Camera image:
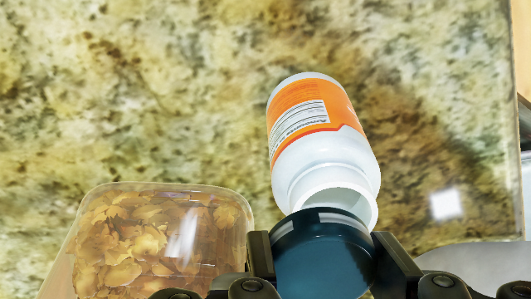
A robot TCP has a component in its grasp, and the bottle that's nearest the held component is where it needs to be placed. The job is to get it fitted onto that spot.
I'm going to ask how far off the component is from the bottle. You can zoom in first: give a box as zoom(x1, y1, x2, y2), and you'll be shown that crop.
zoom(190, 59, 430, 299)
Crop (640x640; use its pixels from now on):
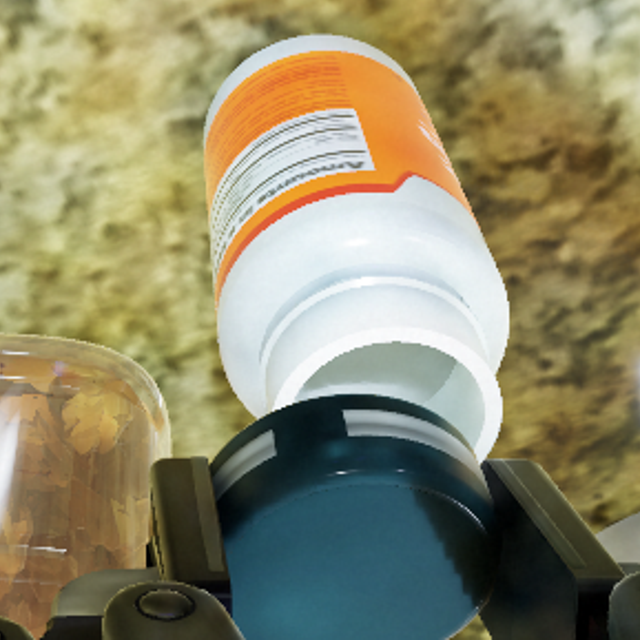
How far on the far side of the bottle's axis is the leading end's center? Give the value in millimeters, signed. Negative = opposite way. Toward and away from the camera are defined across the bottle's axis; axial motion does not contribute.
-9.6
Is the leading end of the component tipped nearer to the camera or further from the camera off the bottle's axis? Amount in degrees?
nearer, 4 degrees
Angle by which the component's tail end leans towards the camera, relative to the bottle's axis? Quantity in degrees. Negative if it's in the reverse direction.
-4
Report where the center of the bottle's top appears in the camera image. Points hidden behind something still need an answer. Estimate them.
(386, 422)
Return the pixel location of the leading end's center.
(338, 499)
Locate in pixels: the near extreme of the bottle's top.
(367, 329)
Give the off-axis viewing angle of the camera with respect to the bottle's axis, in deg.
40 degrees
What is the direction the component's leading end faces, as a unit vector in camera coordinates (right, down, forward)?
[-0.06, -0.56, 0.83]
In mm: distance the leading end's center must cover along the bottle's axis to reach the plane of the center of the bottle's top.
25.3 mm
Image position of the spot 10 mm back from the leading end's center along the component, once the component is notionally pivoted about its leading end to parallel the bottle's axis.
(348, 553)
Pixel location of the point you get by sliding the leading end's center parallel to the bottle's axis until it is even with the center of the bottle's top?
(317, 386)
